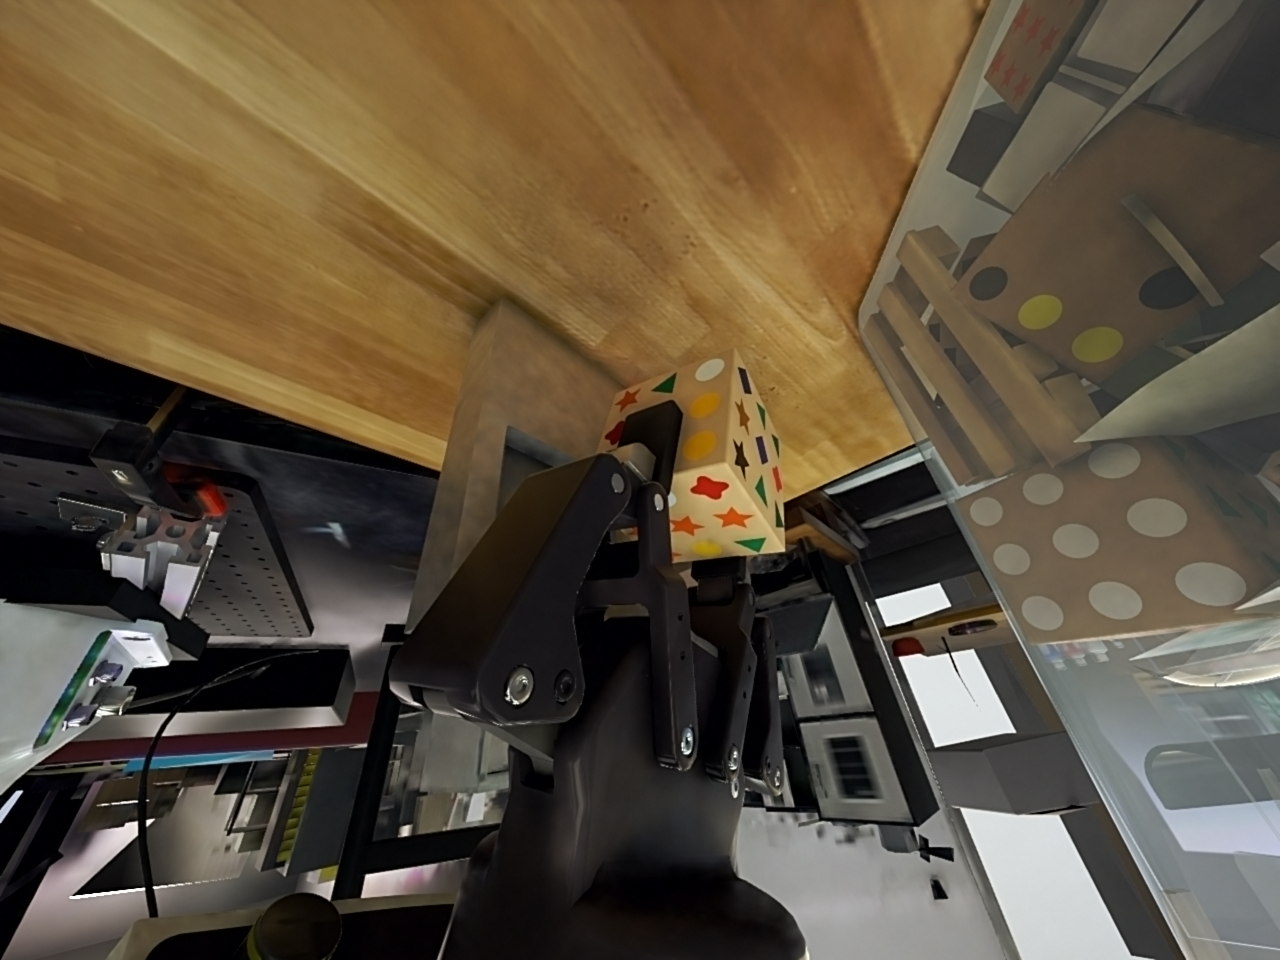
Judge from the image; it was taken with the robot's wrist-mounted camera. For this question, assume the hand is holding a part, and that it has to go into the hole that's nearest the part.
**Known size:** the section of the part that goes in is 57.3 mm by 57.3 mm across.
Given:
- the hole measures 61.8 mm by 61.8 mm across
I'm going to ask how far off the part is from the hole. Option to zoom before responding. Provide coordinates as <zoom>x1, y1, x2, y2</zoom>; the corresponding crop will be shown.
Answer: <zoom>420, 280, 880, 740</zoom>
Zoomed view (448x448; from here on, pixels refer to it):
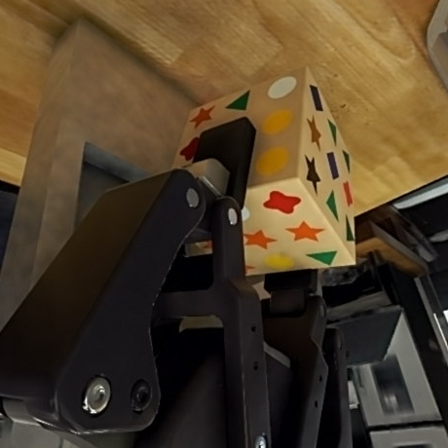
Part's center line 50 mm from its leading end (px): (313,170)
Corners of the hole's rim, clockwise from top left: (84,139), (187,192), (194,307), (67,276)
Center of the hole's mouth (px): (140,225)

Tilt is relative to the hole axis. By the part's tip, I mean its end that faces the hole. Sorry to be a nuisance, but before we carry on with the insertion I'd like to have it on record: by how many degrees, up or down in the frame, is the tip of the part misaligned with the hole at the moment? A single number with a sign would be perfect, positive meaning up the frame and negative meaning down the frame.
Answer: +13.9°
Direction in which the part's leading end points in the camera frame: [-0.83, 0.19, 0.53]
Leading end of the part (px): (209,194)

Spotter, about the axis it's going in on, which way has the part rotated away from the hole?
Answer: Clockwise

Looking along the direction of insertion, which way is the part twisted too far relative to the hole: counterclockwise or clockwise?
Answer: clockwise

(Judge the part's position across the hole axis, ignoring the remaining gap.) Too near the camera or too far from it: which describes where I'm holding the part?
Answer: Too far from it.

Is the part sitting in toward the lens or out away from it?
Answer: out
